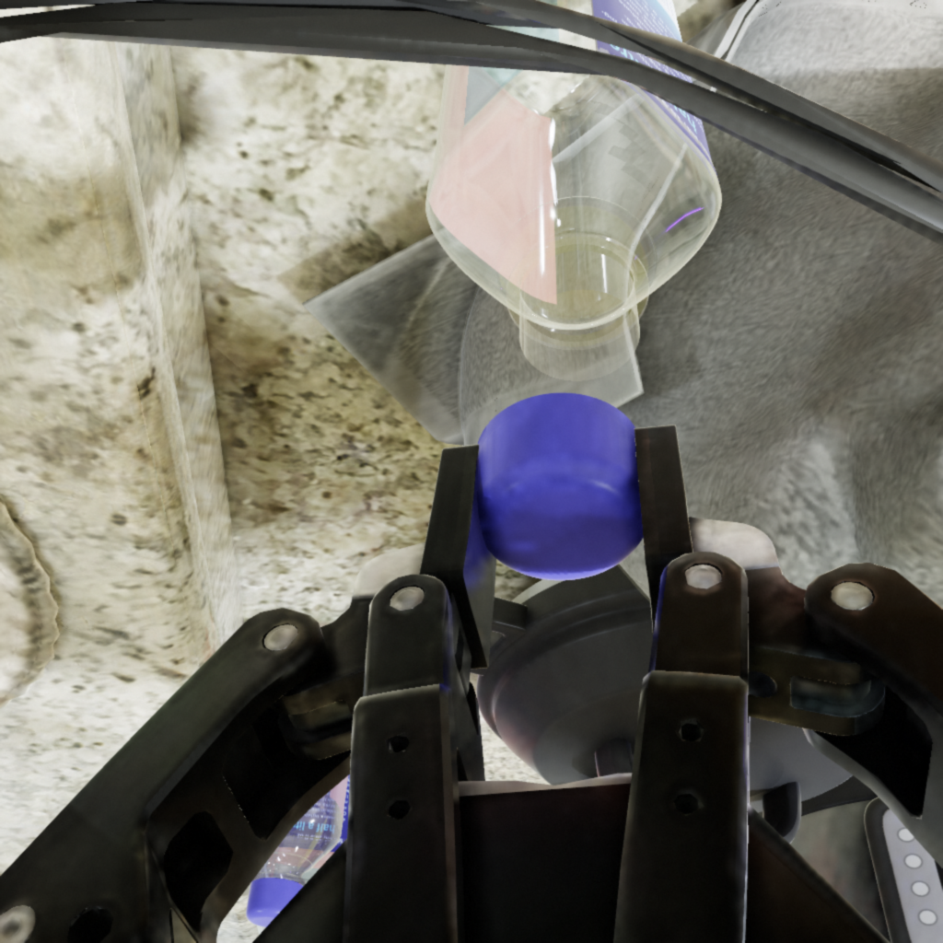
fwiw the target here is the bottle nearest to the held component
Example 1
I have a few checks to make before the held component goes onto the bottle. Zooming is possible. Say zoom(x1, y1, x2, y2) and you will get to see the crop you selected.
zoom(430, 220, 880, 670)
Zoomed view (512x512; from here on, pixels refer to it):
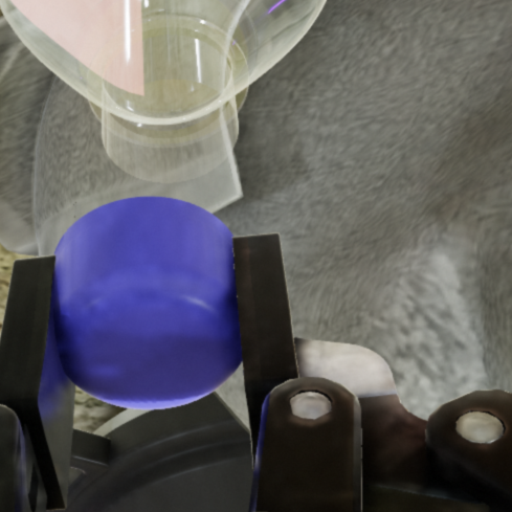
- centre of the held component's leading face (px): [145, 268]
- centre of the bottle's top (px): [169, 133]
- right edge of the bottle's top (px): [239, 130]
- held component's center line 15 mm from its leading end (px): [149, 333]
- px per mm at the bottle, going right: 5.4
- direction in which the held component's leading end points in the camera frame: [0.03, -0.69, 0.72]
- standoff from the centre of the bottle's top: 33.7 mm
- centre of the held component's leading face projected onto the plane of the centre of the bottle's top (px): [142, 134]

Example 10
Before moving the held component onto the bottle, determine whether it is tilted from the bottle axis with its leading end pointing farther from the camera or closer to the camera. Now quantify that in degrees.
5 deg farther

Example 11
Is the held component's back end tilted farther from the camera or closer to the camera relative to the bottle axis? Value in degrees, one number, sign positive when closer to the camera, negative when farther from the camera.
5

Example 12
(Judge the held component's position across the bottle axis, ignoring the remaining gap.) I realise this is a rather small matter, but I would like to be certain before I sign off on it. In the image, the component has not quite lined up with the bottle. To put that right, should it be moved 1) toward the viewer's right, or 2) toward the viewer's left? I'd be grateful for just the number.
1

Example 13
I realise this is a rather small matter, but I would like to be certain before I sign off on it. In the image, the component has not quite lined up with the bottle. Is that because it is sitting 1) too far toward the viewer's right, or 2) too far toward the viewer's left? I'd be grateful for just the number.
2

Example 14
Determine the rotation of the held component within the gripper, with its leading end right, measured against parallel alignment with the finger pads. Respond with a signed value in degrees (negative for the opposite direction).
-2
